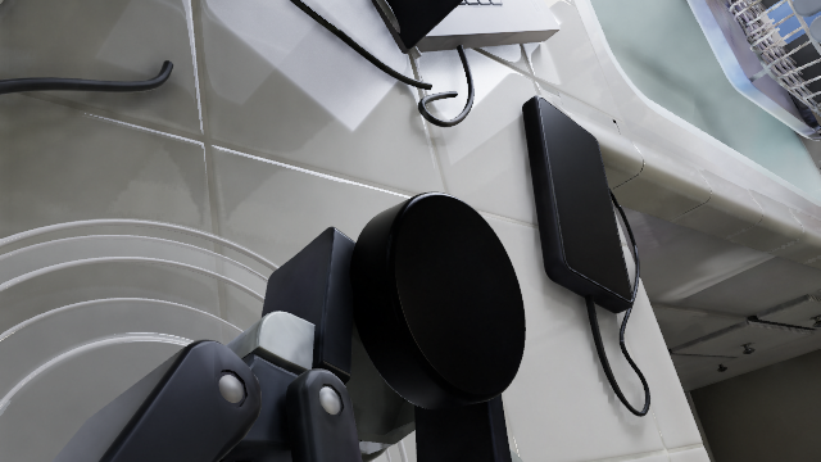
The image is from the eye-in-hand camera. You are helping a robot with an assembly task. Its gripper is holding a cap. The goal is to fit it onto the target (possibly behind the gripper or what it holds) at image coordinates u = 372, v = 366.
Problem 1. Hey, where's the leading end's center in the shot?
[424, 305]
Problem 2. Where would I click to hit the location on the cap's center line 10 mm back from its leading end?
[459, 293]
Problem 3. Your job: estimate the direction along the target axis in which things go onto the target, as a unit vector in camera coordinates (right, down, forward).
[-0.66, 0.44, 0.61]
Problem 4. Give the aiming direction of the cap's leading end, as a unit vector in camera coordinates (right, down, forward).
[-0.73, 0.31, 0.61]
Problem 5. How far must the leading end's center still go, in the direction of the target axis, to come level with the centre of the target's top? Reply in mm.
30.7 mm
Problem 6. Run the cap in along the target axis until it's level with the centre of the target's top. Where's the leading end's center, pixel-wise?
[341, 351]
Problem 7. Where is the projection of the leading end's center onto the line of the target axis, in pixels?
[456, 323]
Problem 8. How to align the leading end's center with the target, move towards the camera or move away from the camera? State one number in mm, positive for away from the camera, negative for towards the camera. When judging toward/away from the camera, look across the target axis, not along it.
+7.3
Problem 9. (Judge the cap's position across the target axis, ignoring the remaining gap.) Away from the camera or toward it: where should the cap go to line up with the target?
Away from it
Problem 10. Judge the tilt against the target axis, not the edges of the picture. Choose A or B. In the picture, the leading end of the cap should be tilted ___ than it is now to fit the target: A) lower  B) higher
A
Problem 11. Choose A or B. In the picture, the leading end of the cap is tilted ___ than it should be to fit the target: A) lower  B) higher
B
